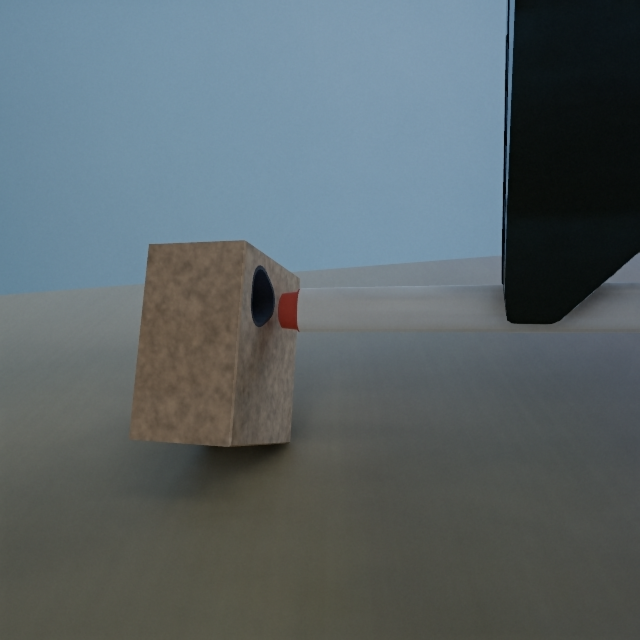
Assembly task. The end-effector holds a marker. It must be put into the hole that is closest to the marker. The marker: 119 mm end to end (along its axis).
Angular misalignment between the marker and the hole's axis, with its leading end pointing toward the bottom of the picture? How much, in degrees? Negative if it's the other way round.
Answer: 0.3
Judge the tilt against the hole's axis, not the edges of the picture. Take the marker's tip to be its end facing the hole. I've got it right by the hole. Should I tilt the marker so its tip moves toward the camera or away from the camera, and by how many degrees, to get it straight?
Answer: Tip away from the camera, 3.1°
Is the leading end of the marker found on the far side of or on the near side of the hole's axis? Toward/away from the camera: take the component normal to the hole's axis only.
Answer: far side
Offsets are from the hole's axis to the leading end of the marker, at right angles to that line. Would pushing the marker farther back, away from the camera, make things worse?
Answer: Yes
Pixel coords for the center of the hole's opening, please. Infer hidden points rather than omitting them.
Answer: (262, 297)
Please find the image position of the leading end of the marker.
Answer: (282, 311)
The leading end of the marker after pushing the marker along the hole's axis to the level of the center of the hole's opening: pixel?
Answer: (269, 311)
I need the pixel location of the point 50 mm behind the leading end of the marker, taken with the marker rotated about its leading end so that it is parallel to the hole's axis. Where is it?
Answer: (462, 310)
